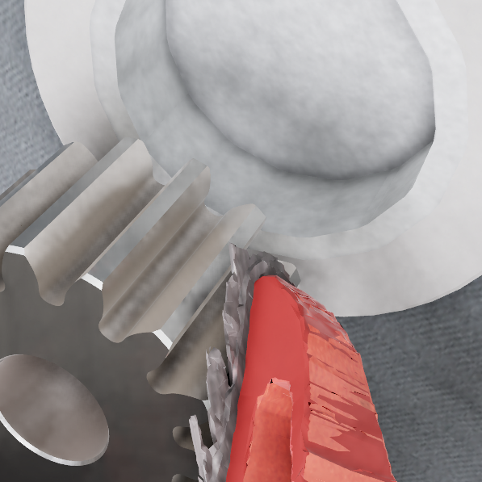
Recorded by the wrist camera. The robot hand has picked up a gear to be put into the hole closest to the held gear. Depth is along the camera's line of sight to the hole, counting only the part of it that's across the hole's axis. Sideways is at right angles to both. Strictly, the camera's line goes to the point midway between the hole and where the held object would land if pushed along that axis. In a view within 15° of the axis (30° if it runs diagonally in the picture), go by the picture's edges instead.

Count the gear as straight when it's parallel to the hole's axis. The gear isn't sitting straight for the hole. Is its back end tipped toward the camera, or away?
Toward
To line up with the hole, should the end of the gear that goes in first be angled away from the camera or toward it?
toward
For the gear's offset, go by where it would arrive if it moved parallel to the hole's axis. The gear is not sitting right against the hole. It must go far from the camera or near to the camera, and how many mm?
Near to the camera, by 17.7 mm.
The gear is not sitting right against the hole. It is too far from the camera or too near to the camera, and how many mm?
Too far from the camera, by 17.7 mm.
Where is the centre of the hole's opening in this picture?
(264, 96)
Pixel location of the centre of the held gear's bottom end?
(150, 286)
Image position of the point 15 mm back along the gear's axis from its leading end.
(93, 355)
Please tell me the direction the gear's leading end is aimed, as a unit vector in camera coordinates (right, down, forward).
[0.45, -0.55, 0.70]
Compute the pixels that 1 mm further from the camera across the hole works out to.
6.4
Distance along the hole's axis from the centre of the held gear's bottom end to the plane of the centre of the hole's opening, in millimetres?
22.0 mm
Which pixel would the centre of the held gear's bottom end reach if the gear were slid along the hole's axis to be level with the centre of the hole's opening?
(222, 193)
